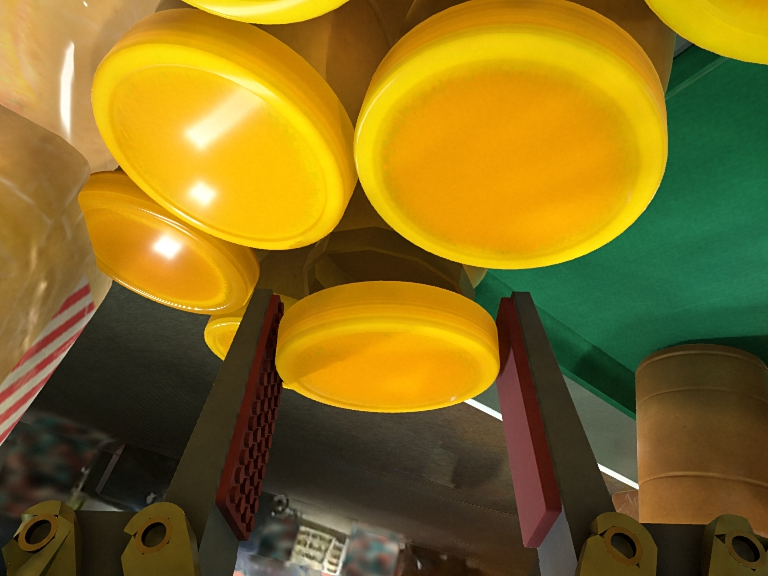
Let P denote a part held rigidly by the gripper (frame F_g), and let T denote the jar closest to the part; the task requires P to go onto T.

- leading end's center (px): [387, 341]
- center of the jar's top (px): [384, 302]
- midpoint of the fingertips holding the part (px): [391, 313]
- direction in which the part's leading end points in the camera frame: [0.02, -0.83, 0.55]

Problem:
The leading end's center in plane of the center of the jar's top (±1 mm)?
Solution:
no
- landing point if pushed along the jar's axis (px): [399, 294]
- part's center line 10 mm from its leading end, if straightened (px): [379, 374]
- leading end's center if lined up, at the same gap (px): [371, 348]

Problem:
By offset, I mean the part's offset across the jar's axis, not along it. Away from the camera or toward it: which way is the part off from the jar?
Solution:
toward

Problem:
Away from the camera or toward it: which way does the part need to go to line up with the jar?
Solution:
away

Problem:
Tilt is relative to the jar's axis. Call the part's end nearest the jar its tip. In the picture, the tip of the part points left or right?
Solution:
left

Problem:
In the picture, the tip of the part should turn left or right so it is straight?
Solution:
right
